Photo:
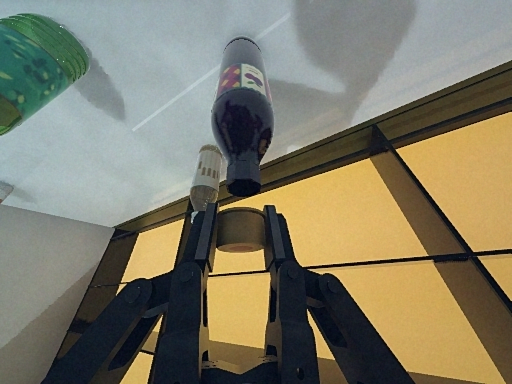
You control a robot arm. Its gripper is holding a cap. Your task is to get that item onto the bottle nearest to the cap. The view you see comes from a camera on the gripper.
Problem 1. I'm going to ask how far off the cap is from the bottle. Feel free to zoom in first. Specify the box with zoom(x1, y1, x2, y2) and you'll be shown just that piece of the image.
zoom(190, 150, 310, 270)
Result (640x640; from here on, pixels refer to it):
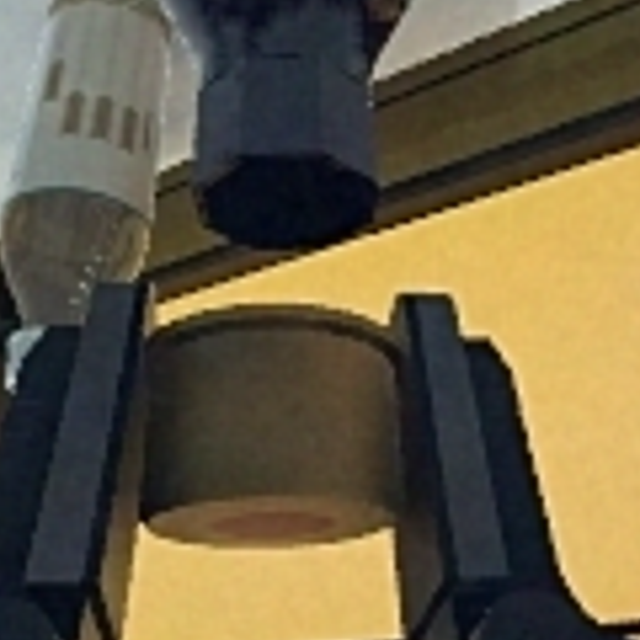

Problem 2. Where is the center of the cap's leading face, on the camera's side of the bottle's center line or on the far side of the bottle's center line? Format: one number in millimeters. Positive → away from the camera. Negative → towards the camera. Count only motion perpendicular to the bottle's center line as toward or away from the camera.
4.2

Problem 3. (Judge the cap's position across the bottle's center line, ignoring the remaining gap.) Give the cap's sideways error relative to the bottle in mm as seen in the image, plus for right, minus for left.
-1.4 mm

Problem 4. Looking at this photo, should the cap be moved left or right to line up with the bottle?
It should be moved right.
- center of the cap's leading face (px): (274, 360)
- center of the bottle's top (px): (286, 207)
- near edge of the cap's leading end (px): (274, 302)
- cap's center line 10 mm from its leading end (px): (273, 438)
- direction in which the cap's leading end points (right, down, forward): [-0.04, -0.85, 0.53]
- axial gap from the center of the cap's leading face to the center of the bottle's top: 20.4 mm
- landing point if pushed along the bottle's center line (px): (276, 223)
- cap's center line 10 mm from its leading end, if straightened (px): (273, 438)
